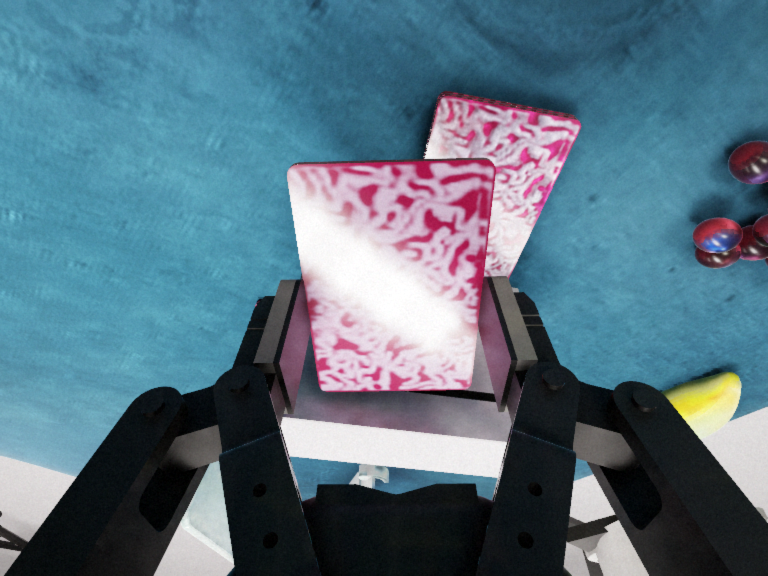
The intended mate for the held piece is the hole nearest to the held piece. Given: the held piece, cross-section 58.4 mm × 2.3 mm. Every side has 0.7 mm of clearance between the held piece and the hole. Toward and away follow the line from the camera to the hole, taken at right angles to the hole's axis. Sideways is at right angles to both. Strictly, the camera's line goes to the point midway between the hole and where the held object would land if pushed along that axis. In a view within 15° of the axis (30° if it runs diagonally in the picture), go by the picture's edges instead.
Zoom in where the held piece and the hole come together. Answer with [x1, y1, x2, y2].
[120, 30, 580, 490]
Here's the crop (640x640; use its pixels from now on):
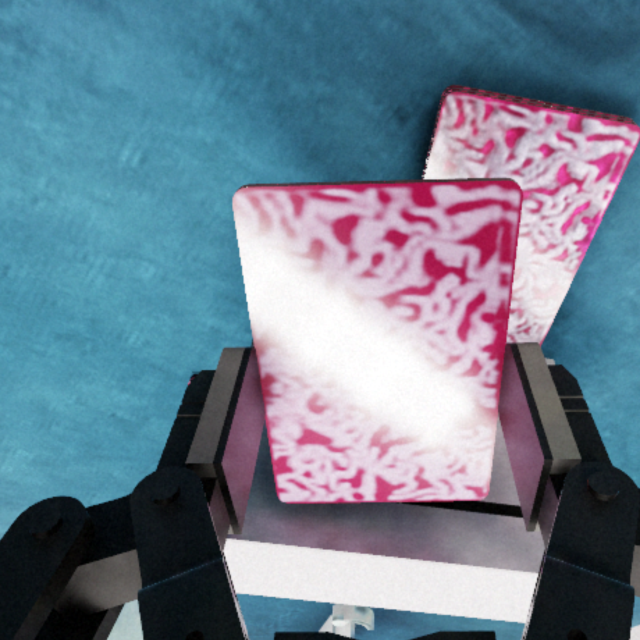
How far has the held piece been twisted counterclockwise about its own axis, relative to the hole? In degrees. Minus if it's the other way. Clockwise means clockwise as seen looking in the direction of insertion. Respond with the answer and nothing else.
0.5
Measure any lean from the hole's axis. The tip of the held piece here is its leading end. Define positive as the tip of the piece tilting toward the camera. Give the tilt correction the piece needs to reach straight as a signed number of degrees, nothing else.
-4.8
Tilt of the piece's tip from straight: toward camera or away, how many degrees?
Toward, 4.8°
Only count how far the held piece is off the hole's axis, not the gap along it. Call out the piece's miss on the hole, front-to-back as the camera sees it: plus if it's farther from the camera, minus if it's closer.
-14.8 mm
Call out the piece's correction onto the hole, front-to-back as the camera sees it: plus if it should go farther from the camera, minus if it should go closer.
+14.8 mm
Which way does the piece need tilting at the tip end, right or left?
Left
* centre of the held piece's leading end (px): (382, 499)
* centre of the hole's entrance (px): (453, 503)
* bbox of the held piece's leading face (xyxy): [280, 494, 485, 503]
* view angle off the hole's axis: 38.5°
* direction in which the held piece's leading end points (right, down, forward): [0.03, 0.84, 0.54]
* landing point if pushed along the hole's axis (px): (377, 515)
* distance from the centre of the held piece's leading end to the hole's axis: 24.4 mm
